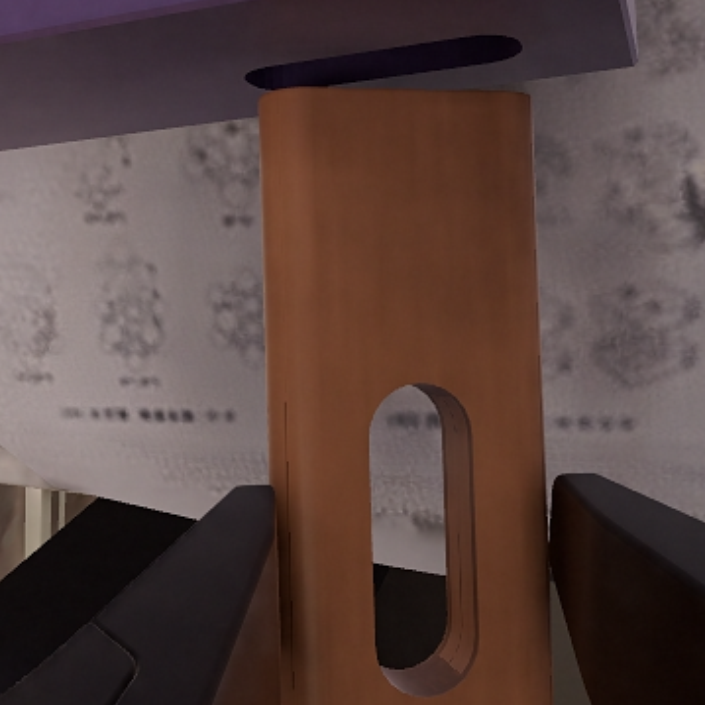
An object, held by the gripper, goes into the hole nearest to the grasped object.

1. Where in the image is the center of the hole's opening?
x=379, y=65
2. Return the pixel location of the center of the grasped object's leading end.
x=396, y=100
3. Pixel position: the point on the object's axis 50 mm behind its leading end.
x=411, y=586
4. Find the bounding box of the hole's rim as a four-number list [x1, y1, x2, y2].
[244, 35, 521, 90]
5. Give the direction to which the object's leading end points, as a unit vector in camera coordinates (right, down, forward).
[-0.03, -1.00, 0.04]
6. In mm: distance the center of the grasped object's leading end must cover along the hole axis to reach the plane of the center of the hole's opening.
4 mm
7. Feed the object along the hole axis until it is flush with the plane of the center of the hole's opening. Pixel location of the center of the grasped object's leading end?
x=394, y=63
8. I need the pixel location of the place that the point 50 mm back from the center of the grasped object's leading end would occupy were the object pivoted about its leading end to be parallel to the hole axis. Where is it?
x=418, y=586
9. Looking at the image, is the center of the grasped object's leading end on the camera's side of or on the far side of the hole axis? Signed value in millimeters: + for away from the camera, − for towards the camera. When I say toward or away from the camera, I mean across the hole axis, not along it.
0
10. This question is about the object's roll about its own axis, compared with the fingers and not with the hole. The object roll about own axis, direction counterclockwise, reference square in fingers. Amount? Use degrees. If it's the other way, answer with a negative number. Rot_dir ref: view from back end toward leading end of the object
-10
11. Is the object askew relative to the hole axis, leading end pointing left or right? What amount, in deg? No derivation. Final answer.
right, 1°
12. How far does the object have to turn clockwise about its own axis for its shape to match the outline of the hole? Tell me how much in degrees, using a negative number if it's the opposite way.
-31
